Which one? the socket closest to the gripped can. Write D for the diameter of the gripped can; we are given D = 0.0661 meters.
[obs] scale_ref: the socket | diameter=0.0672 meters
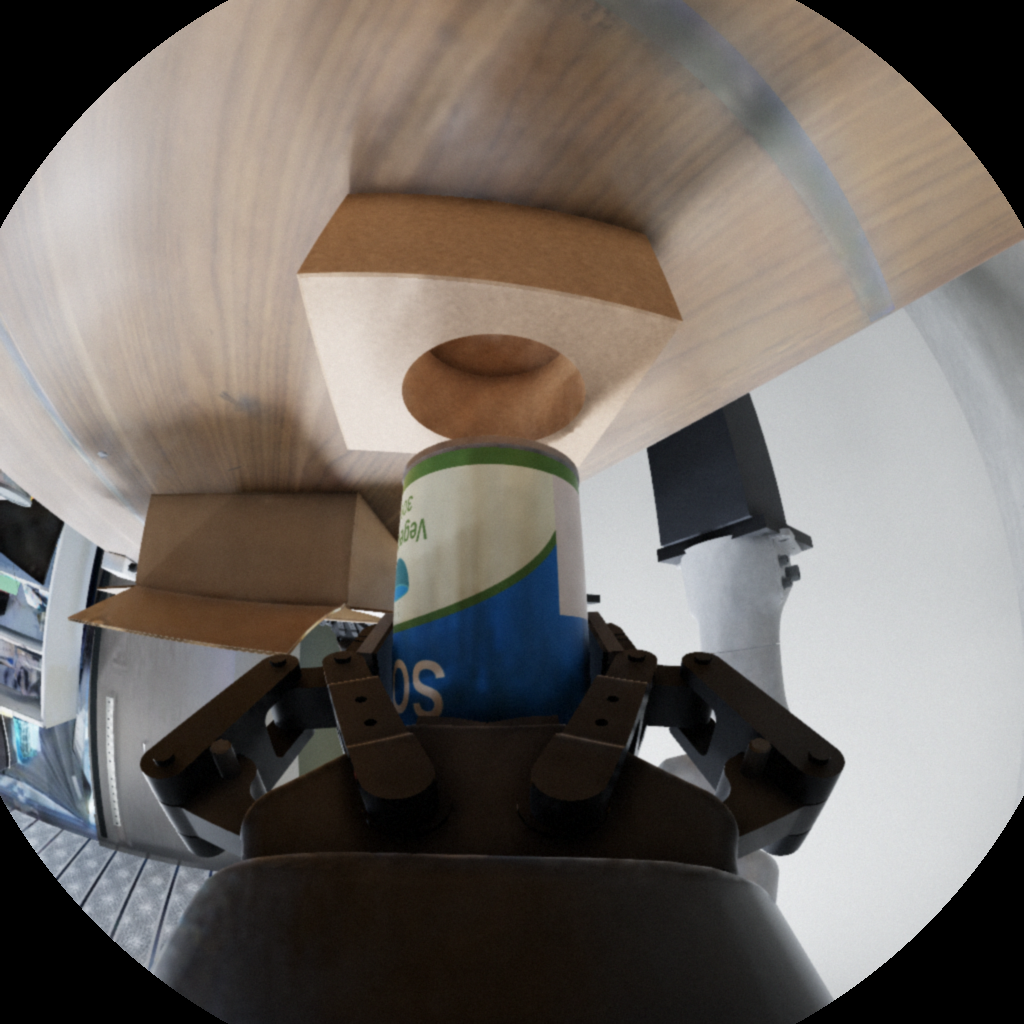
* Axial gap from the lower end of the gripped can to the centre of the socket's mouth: 25.0 mm
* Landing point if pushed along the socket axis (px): [492, 426]
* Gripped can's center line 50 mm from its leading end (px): [490, 616]
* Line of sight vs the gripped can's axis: 64 degrees
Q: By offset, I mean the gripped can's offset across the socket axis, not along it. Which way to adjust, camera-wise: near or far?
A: Near.
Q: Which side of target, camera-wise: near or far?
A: Far.
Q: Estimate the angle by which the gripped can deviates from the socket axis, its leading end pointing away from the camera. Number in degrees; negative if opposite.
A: 1
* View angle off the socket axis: 53 degrees
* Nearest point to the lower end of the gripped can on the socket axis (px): [492, 459]
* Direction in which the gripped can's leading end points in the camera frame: [-0.01, -0.93, 0.37]
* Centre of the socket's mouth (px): [493, 399]
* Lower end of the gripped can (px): [490, 482]
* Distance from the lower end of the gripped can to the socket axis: 18.2 mm
